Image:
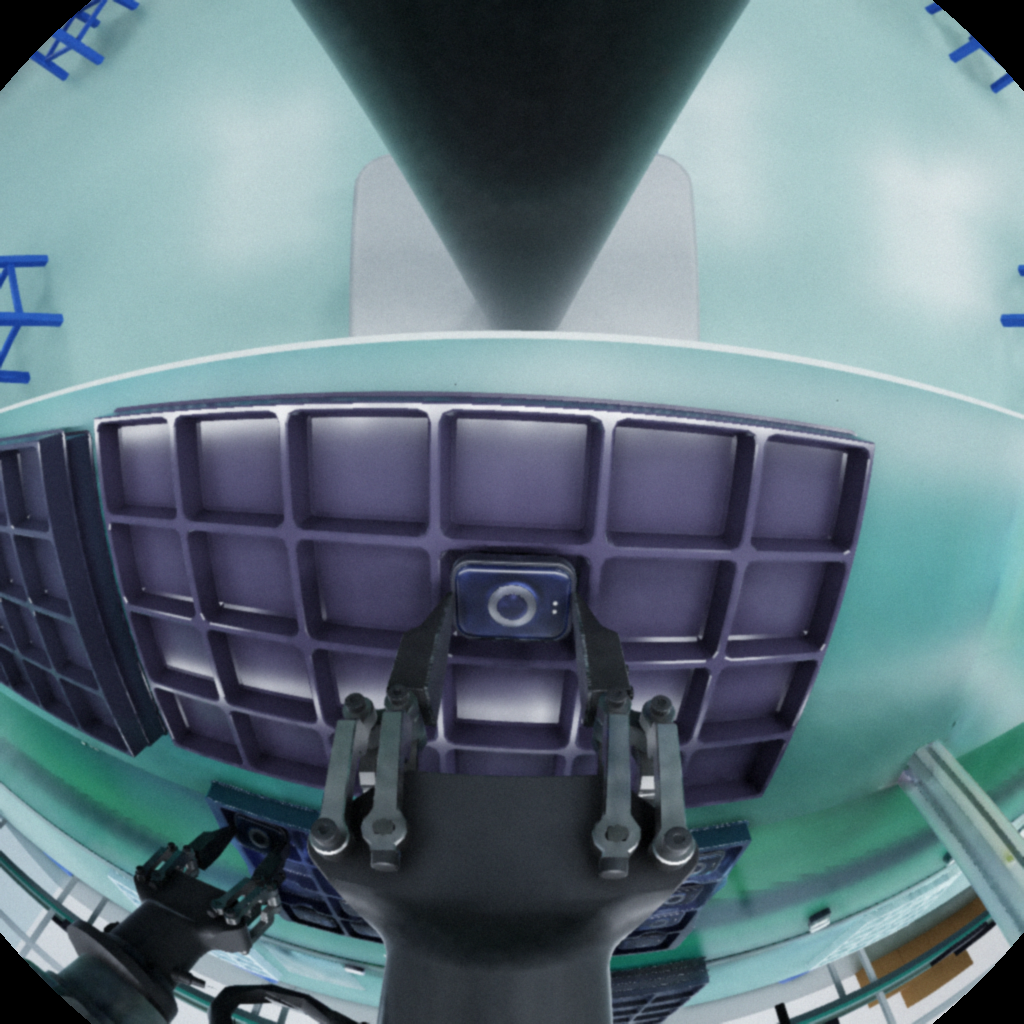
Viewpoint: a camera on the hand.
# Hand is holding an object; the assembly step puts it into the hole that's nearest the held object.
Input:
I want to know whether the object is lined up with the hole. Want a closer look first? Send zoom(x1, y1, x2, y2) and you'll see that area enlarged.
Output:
zoom(340, 380, 650, 690)
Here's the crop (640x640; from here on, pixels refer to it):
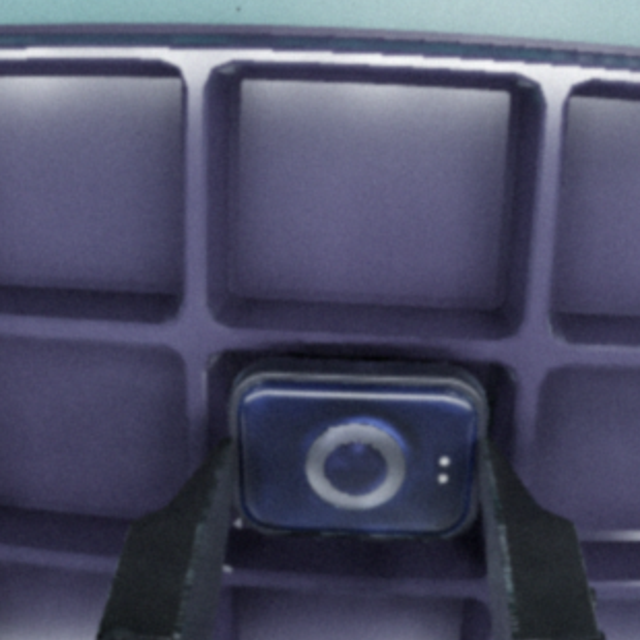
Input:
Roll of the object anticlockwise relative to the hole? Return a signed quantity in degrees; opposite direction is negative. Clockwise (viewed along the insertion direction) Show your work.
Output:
Across its leading end, its midline runs from [234, 437] to [479, 447]
Matched to the hole, that would run from [234, 436] to [479, 448]
So it's rolled about 1° anticlockwise
Answer: 1
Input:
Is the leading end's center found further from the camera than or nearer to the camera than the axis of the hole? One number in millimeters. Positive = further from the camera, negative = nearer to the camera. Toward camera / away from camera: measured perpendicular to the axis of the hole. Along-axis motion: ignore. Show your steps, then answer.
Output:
Leading end at [357, 443], hole at [357, 474]
Gap along the axis ≈ 9.5 mm
Pushed straight in, it lands at [358, 424]
Its miss has a component of 50.1 px nearer to the camera
Scale that way ≈ 4.08 px/mm
Offset = 50.1 / 4.08 = 12.3 mm
Answer: -12.3
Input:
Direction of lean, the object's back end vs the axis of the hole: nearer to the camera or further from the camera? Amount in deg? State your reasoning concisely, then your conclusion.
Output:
Leading end at [357, 443]
10 mm back along its center line: [355, 467]
If it were straight, that would be at [355, 464]
The difference has a component of 2.7 px further from the camera
At about 4.48 px/mm, that's 2.7 / 4.48 = 0.6 mm
Its back end leans asin(0.6 / 10) = 3° that way, so its leading end points nearer to the camera
Answer: 3° further
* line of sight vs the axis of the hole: 27°
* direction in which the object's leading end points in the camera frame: [0.03, -0.32, 0.95]
